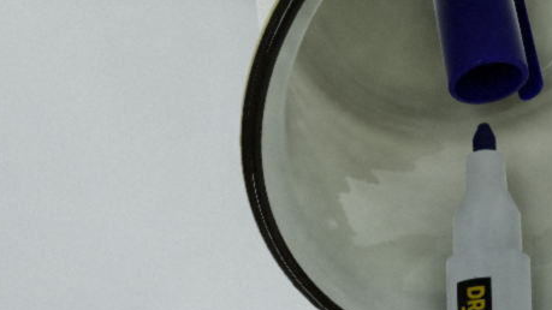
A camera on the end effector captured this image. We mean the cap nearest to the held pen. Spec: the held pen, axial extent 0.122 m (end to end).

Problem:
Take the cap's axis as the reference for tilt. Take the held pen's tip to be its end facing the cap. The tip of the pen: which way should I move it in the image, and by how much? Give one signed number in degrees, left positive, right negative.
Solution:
8°

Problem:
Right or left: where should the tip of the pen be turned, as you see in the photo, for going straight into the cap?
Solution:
left

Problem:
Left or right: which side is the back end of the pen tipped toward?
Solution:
Left

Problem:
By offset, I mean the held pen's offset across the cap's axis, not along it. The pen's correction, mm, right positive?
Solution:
2.3 mm

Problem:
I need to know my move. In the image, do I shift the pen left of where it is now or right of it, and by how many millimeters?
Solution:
Right of it, 2.3 mm
